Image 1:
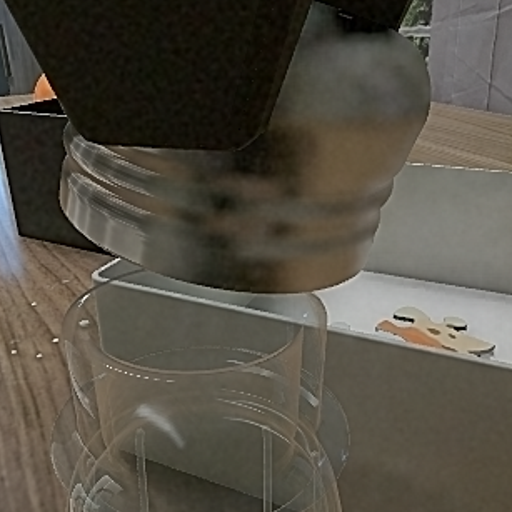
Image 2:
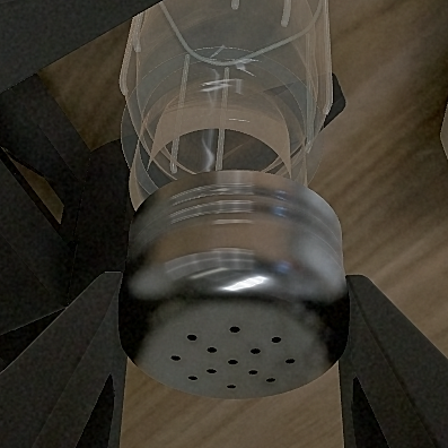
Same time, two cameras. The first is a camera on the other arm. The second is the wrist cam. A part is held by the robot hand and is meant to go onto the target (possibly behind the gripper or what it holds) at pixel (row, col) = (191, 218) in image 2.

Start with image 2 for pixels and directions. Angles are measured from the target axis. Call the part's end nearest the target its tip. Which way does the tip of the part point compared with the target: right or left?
Left
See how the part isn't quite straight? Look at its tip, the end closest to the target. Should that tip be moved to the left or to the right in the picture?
Right
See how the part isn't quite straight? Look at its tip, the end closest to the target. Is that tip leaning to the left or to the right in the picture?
Left
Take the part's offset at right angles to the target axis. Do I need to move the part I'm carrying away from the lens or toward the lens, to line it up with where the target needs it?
I need to move it toward the lens.
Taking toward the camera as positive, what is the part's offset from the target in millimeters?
-1 mm
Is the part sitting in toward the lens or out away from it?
out
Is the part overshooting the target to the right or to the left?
right
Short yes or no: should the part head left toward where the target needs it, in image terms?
Yes
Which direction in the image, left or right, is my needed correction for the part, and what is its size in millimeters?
Left, 3 mm
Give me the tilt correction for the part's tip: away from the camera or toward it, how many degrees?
Away from the camera, 13°
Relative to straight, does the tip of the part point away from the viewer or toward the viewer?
toward
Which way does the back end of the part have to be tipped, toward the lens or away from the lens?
Toward the lens
